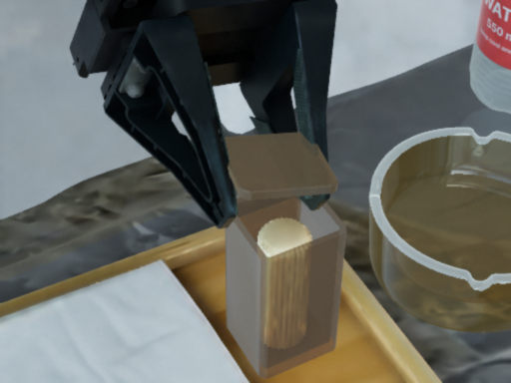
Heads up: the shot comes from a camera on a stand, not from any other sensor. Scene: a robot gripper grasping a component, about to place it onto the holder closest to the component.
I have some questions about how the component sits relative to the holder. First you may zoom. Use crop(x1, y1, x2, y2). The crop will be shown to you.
crop(170, 80, 430, 340)
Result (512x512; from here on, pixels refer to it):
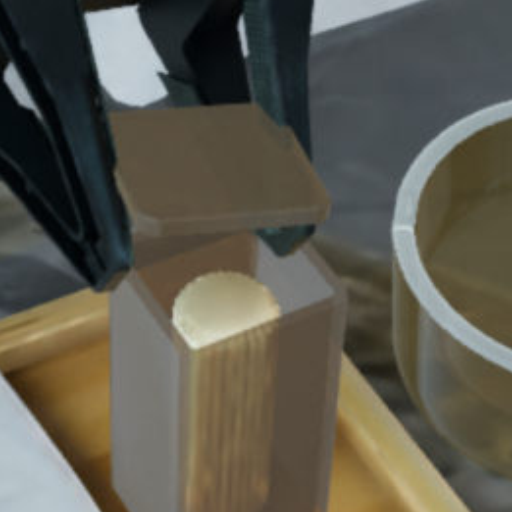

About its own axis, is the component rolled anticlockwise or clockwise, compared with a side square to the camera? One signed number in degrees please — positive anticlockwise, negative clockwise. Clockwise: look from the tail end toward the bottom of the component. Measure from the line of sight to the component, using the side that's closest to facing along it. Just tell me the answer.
21

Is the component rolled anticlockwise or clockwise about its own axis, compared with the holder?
clockwise

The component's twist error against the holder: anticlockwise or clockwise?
The twist error is clockwise.

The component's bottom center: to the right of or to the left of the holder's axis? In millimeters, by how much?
4.0 mm left

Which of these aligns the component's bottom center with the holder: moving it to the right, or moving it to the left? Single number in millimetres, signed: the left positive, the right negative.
-4.0

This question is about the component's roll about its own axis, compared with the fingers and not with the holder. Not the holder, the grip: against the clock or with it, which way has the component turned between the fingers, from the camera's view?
with

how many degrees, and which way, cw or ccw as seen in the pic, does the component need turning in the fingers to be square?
12° ccw

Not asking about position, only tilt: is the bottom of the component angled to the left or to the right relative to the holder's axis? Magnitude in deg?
5 deg left

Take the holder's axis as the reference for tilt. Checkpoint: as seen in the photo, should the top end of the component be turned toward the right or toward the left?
left

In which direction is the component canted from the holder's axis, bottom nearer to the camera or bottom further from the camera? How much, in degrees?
9 deg nearer

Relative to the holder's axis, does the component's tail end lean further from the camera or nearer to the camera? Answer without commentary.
further

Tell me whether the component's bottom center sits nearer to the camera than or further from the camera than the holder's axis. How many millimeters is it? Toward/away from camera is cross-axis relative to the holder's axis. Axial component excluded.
1.9 mm nearer

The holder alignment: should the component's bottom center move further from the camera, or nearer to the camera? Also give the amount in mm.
1.9 mm further

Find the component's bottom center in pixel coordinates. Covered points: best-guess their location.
[210, 174]

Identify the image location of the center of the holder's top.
[226, 270]

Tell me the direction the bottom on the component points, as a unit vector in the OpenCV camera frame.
[-0.10, 0.81, 0.57]

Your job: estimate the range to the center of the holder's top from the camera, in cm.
45.3 cm

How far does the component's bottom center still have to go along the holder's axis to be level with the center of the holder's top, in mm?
28.9 mm

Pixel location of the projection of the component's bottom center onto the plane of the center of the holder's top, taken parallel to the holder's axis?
[207, 276]
